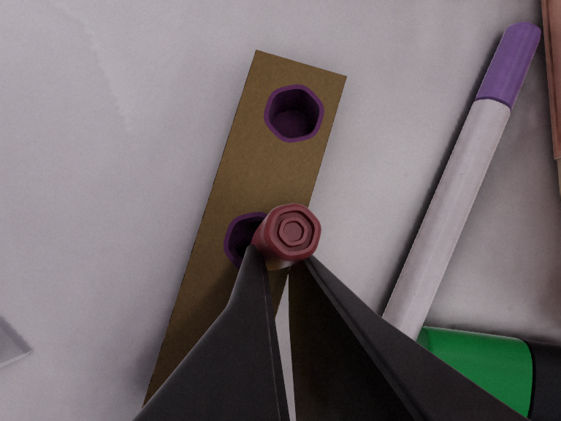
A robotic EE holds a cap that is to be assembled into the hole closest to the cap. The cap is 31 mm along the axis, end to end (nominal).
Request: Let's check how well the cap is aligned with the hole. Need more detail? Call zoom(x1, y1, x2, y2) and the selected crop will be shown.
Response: zoom(190, 140, 350, 300)
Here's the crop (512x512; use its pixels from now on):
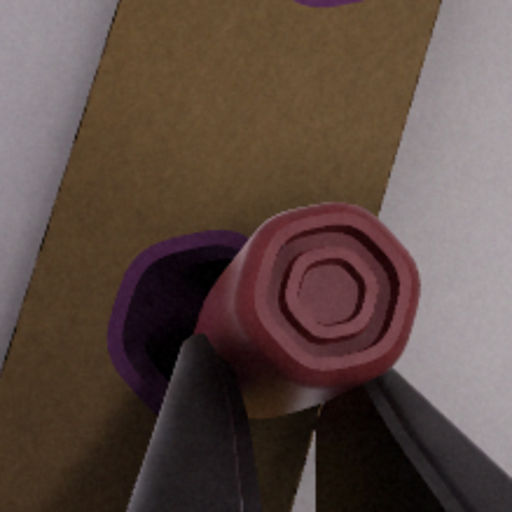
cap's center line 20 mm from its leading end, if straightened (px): (263, 342)
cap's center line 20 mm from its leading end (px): (305, 312)
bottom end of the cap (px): (266, 343)
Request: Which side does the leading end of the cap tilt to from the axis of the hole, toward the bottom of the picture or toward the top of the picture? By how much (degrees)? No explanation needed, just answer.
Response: down, 6 deg
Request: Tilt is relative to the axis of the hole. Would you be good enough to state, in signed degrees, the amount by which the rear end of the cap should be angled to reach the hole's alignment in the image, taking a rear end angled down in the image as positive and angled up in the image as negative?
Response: +6°
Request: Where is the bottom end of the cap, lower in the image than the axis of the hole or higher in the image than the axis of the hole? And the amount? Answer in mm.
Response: lower, 1.3 mm
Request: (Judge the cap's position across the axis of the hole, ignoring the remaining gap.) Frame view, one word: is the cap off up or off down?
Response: down
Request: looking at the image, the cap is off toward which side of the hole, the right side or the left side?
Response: the right side
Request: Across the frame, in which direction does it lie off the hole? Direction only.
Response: right
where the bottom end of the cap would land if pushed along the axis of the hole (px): (266, 343)
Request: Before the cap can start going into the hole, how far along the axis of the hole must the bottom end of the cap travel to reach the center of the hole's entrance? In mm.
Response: Can't tell exactly from nearly end-on: roughly 0 to 9 mm. A side view would help.
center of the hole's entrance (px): (206, 328)
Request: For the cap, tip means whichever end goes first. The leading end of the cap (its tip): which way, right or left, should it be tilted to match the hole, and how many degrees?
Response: Right, 8°
